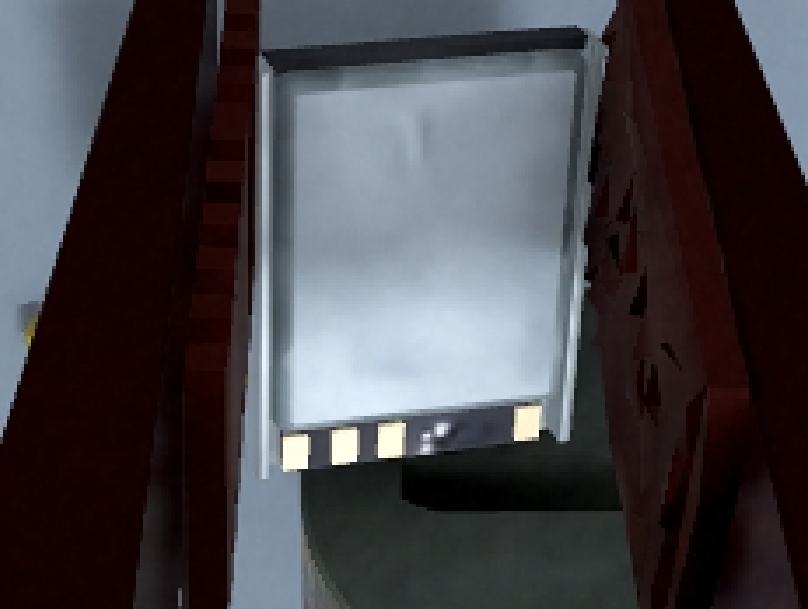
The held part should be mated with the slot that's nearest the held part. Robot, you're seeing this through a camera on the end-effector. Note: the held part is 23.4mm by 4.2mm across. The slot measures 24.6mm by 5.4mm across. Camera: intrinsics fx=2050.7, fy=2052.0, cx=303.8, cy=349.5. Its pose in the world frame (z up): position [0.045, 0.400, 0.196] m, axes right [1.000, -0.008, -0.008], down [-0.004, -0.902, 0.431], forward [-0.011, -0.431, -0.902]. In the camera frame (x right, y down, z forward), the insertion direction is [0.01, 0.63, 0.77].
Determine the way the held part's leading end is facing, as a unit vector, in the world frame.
[-0.02, -1.00, -0.05]
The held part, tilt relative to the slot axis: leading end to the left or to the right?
right
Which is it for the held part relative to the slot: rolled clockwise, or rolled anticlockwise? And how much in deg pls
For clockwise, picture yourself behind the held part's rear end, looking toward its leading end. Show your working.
Across its leading end, its midline runs from (252, 474) to (562, 434)
Matched to the slot, that would run from (247, 451) to (572, 456)
So it's rolled about 15° anticlockwise
Answer: 15° anticlockwise
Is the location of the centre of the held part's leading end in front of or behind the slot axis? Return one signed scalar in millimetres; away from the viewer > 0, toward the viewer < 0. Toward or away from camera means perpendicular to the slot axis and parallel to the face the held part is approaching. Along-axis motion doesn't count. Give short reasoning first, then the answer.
Leading end at (410, 454), slot at (565, 482)
Gap along the axis ≈ 5.9 mm
Pushed straight in, it lands at (407, 501)
Its miss has a component of 35.1 px toward the viewer
Scale that way ≈ 10.95 px/mm
Offset = 35.1 / 10.95 = 3.2 mm
Answer: -3.2
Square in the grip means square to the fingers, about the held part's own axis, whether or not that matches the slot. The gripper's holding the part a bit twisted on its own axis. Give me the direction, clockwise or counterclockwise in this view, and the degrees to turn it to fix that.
Clockwise, 16°
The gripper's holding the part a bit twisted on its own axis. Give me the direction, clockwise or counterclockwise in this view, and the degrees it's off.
Counterclockwise, 16°
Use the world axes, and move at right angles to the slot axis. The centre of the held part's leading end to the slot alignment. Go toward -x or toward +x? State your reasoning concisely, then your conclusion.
Move to the right ≈ 11.5 mm, along [0.99, -0.06, 0.12]
Move away from the viewer ≈ 3.2 mm, along [0.13, 0.42, -0.90]
x: 11.5 × 0.99 + 3.2 × 0.13 = 11.8 mm
Answer: +x
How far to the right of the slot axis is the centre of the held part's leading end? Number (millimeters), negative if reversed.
-11.5
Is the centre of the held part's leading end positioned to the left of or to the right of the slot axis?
left
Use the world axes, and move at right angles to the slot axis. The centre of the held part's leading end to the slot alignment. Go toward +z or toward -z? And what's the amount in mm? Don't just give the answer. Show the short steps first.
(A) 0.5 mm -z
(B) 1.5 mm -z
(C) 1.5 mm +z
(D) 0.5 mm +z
Move to the right ≈ 11.5 mm, along [0.99, -0.06, 0.12]
Move away from the viewer ≈ 3.2 mm, along [0.13, 0.42, -0.90]
z: 11.5 × 0.12 + 3.2 × -0.9 = -1.5 mm
Answer: B
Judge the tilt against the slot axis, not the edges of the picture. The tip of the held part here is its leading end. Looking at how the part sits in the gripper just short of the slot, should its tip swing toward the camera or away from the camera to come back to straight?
Its tip should swing 22° away from the camera.
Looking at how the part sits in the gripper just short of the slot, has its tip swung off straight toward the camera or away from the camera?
Its tip has swung 22° toward the camera.
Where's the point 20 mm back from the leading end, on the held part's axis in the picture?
(421, 200)
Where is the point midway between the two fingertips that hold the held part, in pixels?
(424, 94)
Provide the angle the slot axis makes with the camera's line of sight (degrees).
36
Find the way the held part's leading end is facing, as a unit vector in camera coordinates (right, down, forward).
[-0.01, 0.88, 0.48]
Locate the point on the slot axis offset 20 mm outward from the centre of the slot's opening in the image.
(591, 308)
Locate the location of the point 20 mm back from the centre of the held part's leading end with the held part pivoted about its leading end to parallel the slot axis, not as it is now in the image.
(419, 269)
